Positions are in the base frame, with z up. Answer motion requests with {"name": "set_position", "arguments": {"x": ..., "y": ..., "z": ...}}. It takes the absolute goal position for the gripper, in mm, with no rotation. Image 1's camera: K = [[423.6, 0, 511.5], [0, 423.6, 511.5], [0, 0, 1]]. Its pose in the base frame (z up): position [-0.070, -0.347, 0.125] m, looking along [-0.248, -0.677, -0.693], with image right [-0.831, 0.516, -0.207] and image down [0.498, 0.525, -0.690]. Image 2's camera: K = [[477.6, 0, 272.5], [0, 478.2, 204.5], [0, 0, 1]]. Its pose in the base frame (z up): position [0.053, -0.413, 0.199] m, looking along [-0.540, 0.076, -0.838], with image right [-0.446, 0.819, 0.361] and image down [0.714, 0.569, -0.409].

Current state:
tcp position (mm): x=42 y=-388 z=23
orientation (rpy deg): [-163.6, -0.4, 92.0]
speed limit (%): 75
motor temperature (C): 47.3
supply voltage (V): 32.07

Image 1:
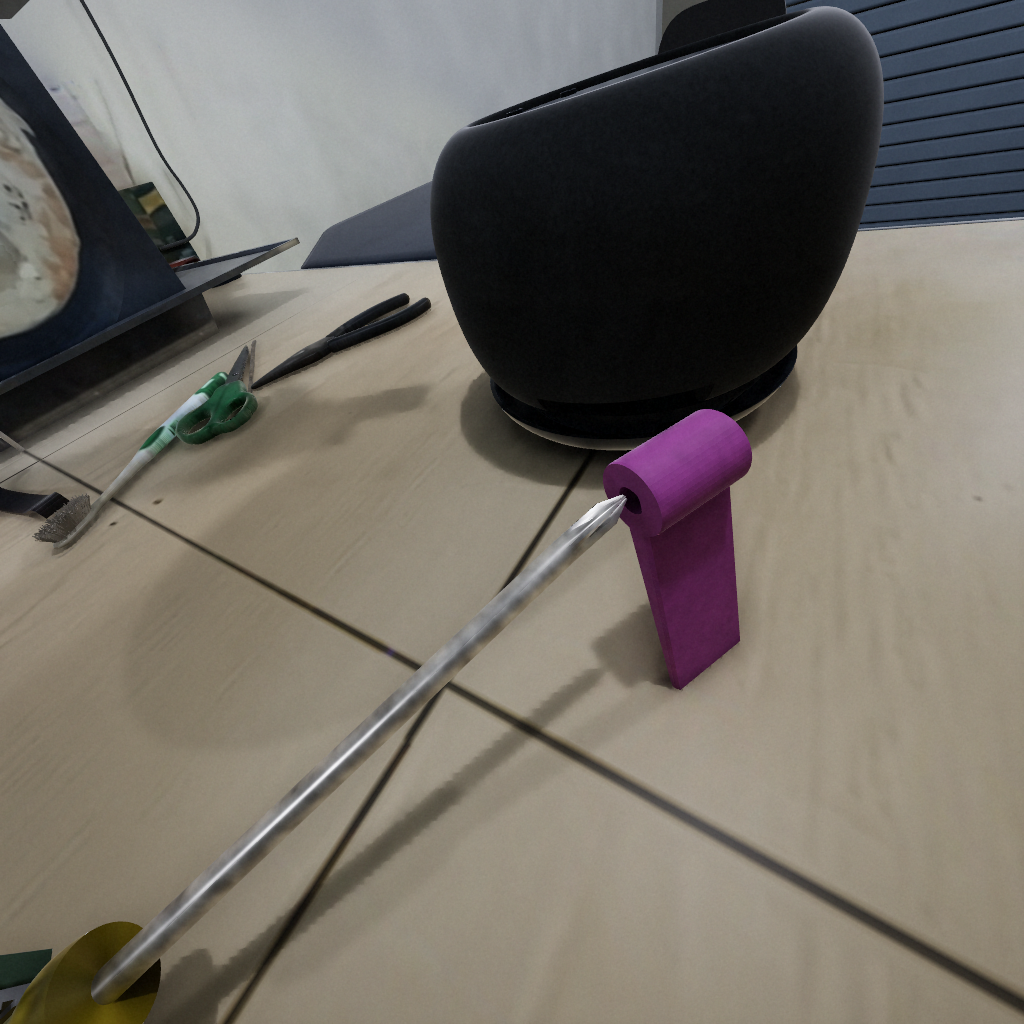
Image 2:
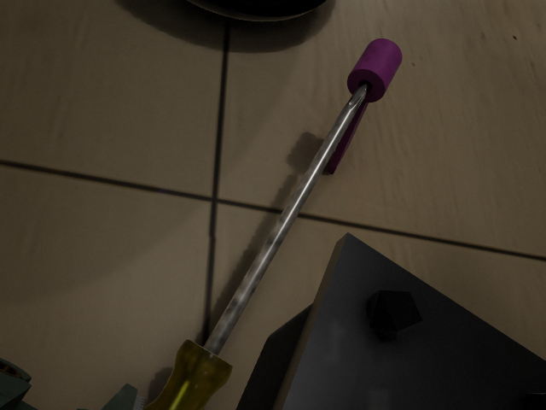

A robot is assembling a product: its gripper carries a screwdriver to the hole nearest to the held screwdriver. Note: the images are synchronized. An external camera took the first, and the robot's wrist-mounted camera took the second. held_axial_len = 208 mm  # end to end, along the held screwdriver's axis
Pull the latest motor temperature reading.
47.3 C
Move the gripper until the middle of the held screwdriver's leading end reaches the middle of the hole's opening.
{"name": "set_position", "arguments": {"x": 41, "y": -388, "z": 21}}
